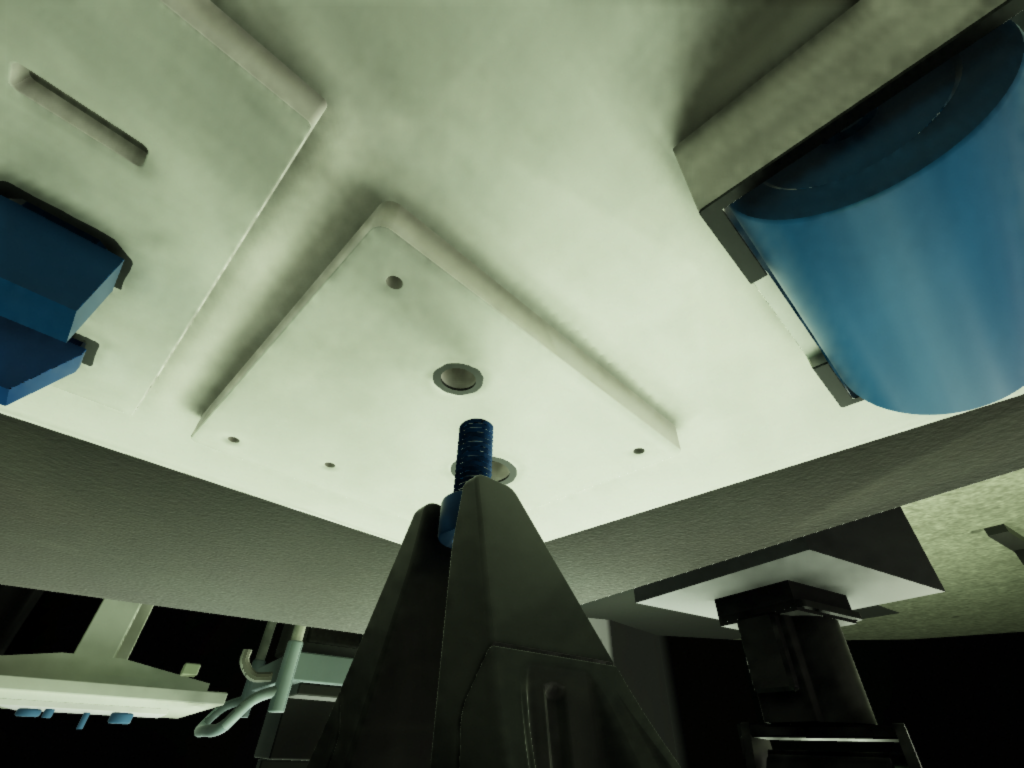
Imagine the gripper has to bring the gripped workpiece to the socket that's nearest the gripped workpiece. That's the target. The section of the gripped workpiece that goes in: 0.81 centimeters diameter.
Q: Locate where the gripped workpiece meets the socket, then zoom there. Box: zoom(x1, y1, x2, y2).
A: zoom(410, 370, 560, 520)
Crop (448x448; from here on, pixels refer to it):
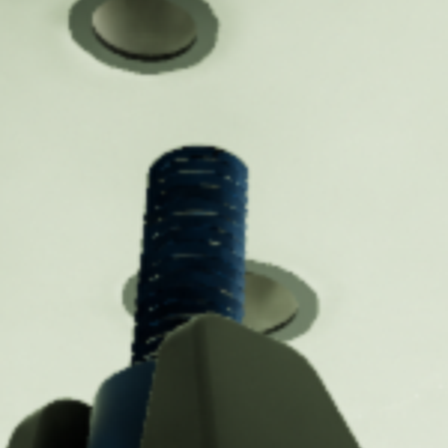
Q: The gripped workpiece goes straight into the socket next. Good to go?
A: No. Swing the gripped workpiece's back end 3° away from the camera, pivoting on its leading end. Shift the gripped workpiece 5.8 mm left and 1.5 mm toward the camera. Then push it straight in.
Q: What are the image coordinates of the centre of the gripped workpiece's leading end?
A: (198, 172)
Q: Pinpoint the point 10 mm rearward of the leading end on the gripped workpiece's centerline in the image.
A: (191, 278)
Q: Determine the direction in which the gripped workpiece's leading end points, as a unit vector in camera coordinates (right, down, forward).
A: [0.00, -0.75, 0.66]
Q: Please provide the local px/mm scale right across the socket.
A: 11.7
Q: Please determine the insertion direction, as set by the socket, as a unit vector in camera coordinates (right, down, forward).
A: [0.03, -0.78, 0.63]
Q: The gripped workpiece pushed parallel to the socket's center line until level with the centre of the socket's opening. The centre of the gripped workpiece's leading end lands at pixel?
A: (210, 47)
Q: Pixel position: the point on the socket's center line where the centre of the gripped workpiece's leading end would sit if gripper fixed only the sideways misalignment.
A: (127, 154)
